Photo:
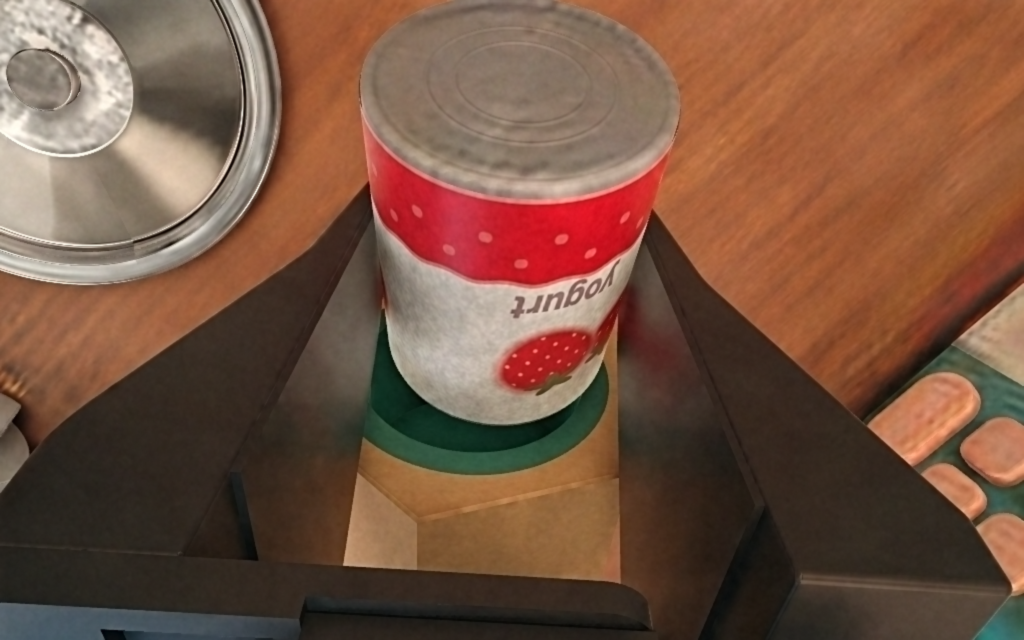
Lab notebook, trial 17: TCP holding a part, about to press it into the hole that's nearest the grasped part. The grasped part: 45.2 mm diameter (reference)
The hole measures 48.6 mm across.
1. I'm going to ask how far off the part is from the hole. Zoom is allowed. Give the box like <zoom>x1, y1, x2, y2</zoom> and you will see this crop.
<zoom>160, 0, 780, 620</zoom>
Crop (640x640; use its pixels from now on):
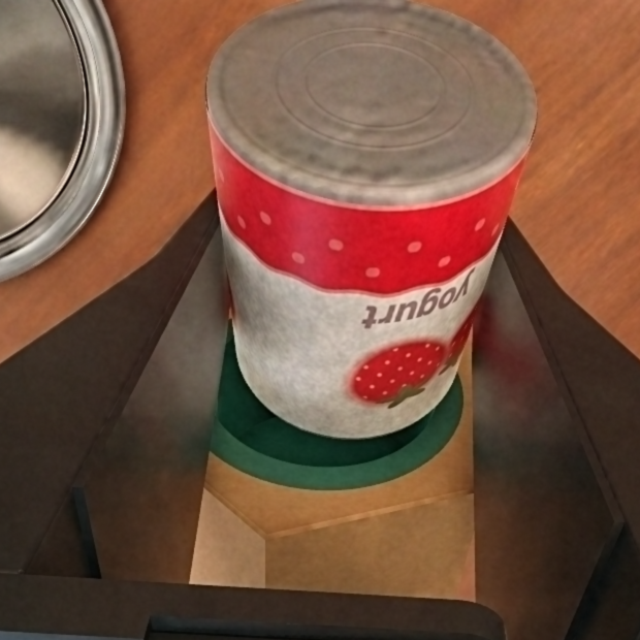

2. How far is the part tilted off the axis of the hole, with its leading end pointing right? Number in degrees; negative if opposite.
0

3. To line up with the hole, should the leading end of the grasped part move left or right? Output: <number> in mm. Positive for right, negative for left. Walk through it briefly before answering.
Leading end at (348, 342), hole at (323, 380)
Gap along the axis ≈ 10.8 mm
Pushed straight in, it lands at (344, 382)
Its miss has a component of 21.4 px right
Scale that way ≈ 4.7 px/mm
Offset = 21.4 / 4.7 = 4.6 mm
Answer: -4.6

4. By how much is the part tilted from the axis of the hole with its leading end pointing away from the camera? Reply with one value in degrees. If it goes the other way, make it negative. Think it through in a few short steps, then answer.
If it were straight, the part would be seen about 52° from end-on
It's seen about 36° from end-on
Its back end leans 52 - 36 = 16° closer to the camera, so its leading end points farther from the camera
Answer: 16

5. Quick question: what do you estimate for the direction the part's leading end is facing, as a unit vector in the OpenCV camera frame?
[-0.07, 0.59, 0.80]

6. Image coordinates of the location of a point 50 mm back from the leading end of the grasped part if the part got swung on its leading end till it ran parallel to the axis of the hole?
(370, 100)
